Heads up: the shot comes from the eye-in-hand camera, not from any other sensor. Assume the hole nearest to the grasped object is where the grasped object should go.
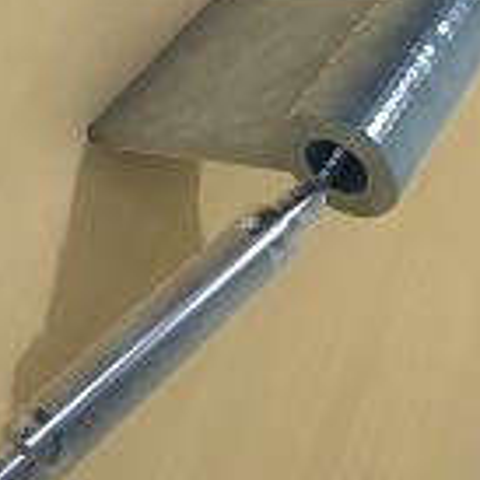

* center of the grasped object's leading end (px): [326, 181]
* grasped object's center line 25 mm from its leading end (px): [211, 287]
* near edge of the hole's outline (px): [348, 149]
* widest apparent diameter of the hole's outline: 73 px
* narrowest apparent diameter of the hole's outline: 41 px
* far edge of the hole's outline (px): [324, 183]
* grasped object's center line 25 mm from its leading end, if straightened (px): [238, 308]
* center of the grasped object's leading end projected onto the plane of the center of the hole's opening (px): [342, 159]

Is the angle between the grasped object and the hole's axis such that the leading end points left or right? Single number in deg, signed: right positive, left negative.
10.3

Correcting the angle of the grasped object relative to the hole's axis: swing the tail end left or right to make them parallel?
right

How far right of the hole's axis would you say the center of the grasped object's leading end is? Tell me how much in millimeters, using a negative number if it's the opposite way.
0.2

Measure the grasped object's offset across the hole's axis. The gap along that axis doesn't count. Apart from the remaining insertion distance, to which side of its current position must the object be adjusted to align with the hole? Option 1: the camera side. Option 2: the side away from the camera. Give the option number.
2

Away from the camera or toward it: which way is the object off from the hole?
toward
